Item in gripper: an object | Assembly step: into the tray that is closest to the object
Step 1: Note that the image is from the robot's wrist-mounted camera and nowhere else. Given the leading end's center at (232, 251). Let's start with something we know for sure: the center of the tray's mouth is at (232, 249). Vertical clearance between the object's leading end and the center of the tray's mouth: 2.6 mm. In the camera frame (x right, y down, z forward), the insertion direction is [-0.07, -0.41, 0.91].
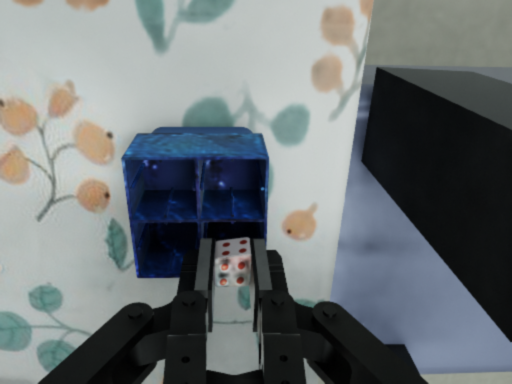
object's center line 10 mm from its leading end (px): (232, 263)
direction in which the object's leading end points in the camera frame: [-0.06, -0.42, 0.91]
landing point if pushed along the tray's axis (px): (232, 248)
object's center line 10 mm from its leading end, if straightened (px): (233, 263)
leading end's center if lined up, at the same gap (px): (232, 252)
